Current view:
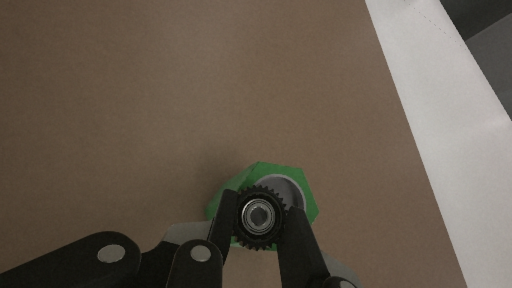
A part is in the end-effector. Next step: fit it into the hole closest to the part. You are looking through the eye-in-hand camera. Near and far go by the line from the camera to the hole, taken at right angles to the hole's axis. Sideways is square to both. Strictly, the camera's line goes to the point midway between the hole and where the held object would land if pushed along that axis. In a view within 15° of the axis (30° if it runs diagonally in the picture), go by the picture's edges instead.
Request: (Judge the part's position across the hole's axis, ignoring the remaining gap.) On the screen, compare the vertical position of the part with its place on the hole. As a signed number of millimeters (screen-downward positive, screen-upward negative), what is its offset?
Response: +9 mm

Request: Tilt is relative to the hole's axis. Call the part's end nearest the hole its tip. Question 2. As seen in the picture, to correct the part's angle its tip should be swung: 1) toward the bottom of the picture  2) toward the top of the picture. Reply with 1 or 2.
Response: 2

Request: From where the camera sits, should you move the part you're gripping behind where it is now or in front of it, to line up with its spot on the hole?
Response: Behind

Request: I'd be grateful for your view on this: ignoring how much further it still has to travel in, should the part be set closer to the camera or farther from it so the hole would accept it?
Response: farther

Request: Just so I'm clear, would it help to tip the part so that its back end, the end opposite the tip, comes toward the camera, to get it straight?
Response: No

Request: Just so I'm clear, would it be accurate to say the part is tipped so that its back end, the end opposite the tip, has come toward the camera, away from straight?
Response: Yes
